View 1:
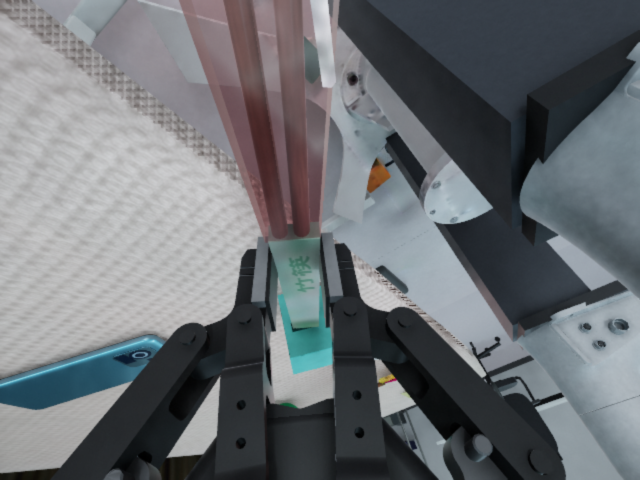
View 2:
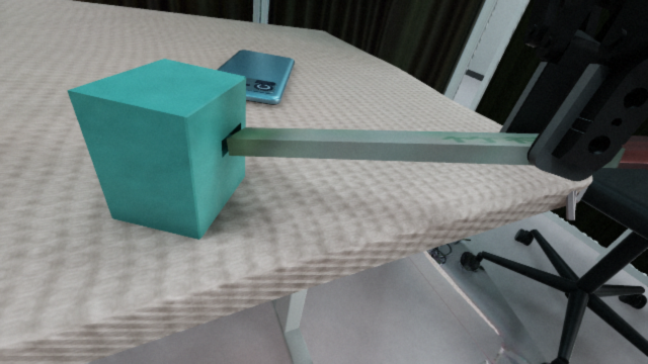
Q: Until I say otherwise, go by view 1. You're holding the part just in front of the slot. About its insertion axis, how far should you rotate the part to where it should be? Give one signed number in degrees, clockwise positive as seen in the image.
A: -10°

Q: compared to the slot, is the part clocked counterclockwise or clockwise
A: clockwise

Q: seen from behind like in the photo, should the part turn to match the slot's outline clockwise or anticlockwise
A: anticlockwise

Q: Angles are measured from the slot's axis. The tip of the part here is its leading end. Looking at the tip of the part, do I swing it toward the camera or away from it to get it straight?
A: Toward
